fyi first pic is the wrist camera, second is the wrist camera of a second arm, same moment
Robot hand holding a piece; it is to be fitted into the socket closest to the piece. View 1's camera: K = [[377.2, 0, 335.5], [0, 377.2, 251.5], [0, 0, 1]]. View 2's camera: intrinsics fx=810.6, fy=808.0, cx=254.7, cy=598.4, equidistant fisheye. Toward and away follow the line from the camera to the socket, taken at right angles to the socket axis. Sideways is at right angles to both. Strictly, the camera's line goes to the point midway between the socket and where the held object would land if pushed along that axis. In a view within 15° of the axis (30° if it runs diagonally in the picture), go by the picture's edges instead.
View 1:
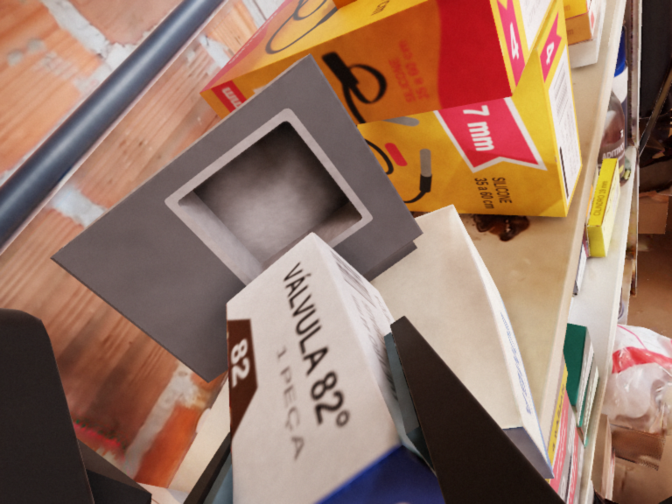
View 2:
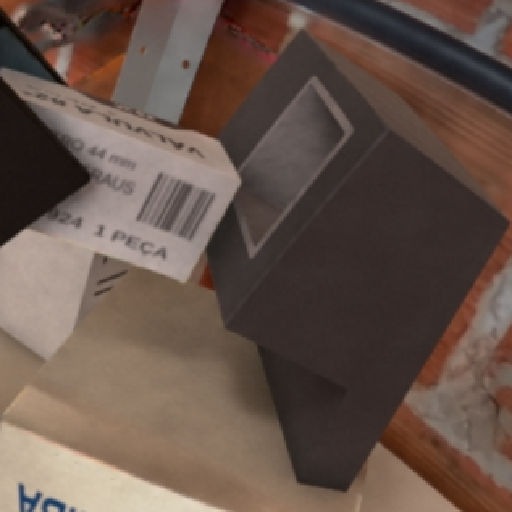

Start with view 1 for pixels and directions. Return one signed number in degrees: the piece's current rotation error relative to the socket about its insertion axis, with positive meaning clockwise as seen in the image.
-4.9

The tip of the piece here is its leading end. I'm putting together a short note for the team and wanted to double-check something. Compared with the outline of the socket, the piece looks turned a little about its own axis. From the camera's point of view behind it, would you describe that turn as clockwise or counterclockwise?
Counterclockwise

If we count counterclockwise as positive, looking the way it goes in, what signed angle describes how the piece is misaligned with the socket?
4.9°

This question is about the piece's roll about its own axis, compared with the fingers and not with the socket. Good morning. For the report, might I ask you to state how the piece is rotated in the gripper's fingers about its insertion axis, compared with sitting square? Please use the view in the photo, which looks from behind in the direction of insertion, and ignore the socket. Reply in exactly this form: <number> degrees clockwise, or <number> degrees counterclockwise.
5.4 degrees counterclockwise

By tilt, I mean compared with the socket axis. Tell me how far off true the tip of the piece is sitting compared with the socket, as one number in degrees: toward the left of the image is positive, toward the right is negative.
2.8°

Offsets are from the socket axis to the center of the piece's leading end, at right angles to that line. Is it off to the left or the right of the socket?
right

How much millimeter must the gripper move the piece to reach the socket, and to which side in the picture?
5.1 mm to the left

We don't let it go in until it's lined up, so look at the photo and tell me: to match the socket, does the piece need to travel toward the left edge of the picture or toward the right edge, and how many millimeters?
Toward the left edge, 5.1 mm

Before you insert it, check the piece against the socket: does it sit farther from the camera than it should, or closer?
Farther

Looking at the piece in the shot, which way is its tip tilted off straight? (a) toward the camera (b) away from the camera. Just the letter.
a

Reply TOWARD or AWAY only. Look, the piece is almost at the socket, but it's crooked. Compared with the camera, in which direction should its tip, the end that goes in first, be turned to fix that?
AWAY

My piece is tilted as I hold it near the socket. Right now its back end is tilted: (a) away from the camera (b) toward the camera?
a
